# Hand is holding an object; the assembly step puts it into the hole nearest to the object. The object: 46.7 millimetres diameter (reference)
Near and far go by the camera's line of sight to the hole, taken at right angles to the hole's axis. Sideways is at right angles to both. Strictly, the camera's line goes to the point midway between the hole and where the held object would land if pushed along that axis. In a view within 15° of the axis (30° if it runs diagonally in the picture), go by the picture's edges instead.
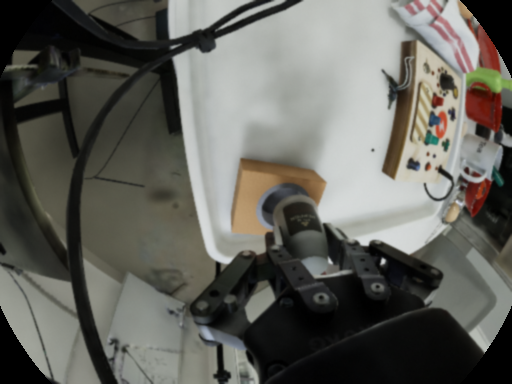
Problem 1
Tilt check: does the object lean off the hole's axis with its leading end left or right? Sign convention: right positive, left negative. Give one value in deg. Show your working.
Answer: Leading end at [295, 214]
50 mm back along its center line: [305, 249]
If it were straight, that would be at [313, 248]
The difference has a component of 8.0 px left
At about 1.23 px/mm, that's 8.0 / 1.23 = 6.5 mm
Its back end leans asin(6.5 / 50) = 7° that way, so its leading end points right
Final answer: 7

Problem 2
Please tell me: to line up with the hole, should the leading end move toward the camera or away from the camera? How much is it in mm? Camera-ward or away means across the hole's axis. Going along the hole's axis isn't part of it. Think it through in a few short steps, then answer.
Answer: Leading end at [295, 214], hole at [284, 208]
Gap along the axis ≈ 8.1 mm
Pushed straight in, it lands at [293, 210]
Its miss has a component of 5.4 px away from the camera
Scale that way ≈ 0.77 px/mm
Offset = 5.4 / 0.77 = 7.0 mm
Final answer: 7.0 mm toward
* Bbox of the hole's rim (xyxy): [261, 188, 305, 227]
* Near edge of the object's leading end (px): [286, 196]
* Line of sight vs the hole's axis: 36 degrees
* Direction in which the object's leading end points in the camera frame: [0.00, -0.48, 0.88]
